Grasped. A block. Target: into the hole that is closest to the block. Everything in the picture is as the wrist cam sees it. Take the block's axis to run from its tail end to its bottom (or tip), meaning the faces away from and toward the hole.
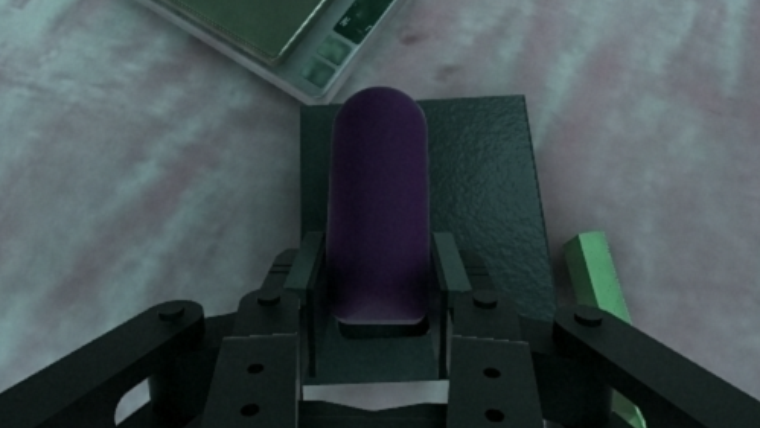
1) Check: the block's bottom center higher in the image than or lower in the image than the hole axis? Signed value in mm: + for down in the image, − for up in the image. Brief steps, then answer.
Bottom at (379, 219), hole at (379, 232)
Gap along the axis ≈ 10.7 mm
Pushed straight in, it lands at (379, 227)
Its miss has a component of 5.2 px up in the image
Scale that way ≈ 2.94 px/mm
Offset = 5.2 / 2.94 = 1.8 mm
=> -1.8

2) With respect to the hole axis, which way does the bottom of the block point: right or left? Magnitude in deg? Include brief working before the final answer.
Bottom at (379, 219)
30 mm back along its center line: (378, 189)
If it were straight, that would be at (379, 190)
The difference has a component of 1.2 px left
At about 3.8 px/mm, that's 1.2 / 3.8 = 0.3 mm
Its tail end leans asin(0.3 / 30) = 1° that way, so its bottom points right
=> Right, 1°

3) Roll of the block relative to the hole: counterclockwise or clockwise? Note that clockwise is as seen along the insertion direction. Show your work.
Across its bottom, its midline runs from (336, 218) to (423, 219)
Matched to the hole, that would run from (336, 221) to (423, 217)
So it's rolled about 3° clockwise
=> Clockwise
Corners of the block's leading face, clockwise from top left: (339, 127), (421, 126), (426, 325), (332, 323)
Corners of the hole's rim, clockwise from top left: (331, 141), (418, 137), (435, 336), (336, 340)
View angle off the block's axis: 15°
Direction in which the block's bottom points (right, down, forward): [0.05, 0.35, 0.94]
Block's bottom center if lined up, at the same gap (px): (380, 224)
